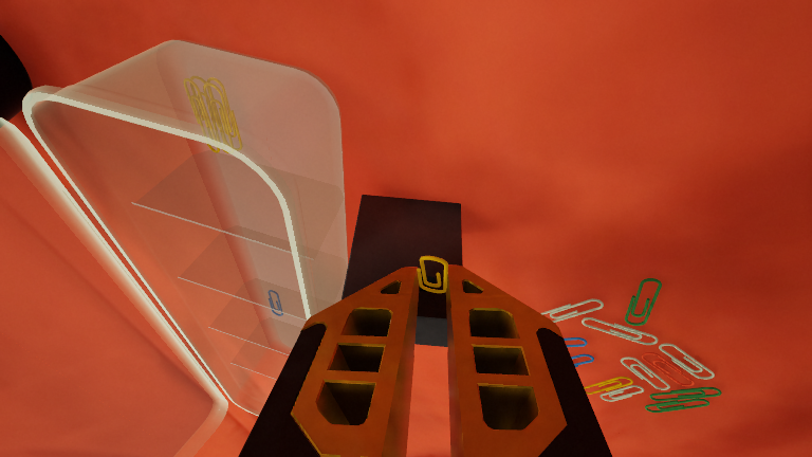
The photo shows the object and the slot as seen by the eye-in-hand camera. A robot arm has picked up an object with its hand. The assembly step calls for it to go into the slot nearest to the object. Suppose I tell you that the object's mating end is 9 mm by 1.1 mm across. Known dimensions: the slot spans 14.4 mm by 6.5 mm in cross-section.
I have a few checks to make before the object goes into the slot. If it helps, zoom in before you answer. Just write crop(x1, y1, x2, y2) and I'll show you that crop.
crop(380, 180, 550, 350)
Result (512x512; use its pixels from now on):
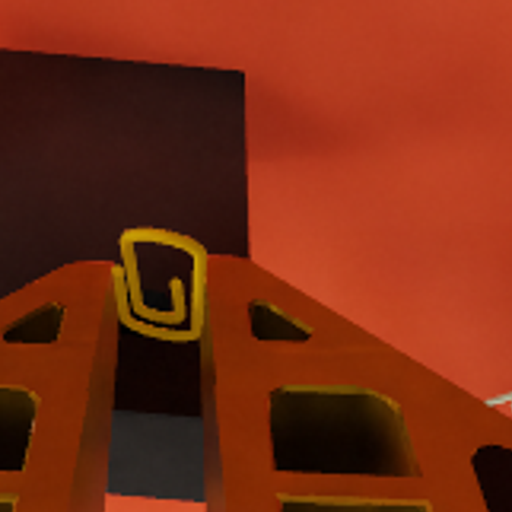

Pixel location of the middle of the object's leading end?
[161, 334]

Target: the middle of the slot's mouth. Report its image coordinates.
[109, 309]

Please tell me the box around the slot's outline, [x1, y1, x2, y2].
[45, 281, 171, 338]

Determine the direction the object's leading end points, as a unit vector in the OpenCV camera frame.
[0.08, 0.39, 0.92]

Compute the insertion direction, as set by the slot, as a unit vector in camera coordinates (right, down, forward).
[-0.06, 0.65, 0.75]

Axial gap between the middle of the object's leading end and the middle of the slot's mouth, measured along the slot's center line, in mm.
6 mm

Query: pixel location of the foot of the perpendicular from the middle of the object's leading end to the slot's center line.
[113, 282]

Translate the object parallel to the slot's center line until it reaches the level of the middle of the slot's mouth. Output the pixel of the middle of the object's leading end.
[155, 361]

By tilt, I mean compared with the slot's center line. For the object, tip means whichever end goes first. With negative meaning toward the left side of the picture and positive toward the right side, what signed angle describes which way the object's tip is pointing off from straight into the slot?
+5°

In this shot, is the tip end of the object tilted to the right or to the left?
It's tilted to the right.

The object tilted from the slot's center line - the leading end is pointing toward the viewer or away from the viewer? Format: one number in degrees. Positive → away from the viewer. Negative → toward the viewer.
19

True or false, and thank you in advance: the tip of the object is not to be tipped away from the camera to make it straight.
True

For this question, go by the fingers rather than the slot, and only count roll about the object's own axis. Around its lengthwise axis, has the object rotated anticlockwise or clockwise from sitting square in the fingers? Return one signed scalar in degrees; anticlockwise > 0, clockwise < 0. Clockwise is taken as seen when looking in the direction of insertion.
-10

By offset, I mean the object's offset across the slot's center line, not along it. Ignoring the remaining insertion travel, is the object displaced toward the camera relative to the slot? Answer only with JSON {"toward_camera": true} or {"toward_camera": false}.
{"toward_camera": true}

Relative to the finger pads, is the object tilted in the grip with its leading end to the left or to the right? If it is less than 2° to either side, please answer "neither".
neither
